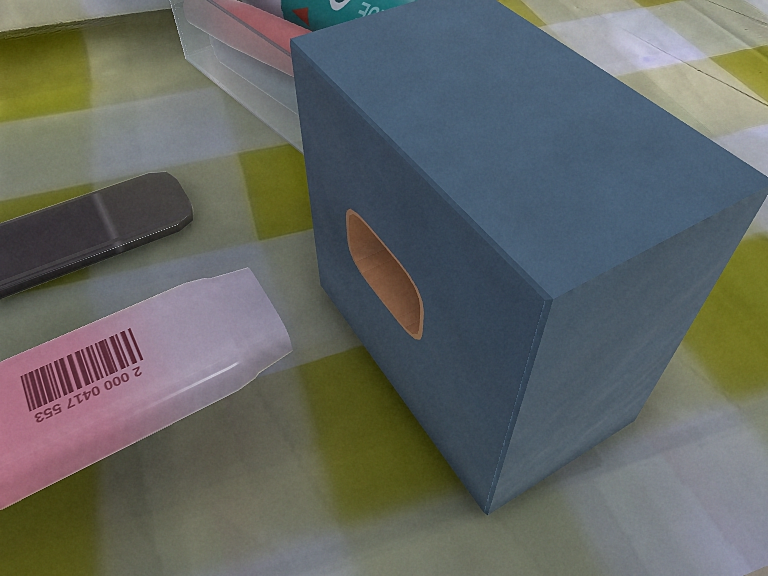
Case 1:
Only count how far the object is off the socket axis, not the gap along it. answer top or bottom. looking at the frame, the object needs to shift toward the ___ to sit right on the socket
bottom
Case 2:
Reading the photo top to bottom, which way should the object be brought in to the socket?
Toward the bottom
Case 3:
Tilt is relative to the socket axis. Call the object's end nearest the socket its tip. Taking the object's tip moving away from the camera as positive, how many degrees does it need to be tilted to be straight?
2.1°
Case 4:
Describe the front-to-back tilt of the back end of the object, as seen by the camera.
Leaning away from the camera
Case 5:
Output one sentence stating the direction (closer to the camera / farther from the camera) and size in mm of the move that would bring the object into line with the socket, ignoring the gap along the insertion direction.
Move it 5.0 mm farther from the camera.
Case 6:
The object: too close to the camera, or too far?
Too close
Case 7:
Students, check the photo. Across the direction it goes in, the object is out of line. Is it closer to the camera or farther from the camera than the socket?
Closer
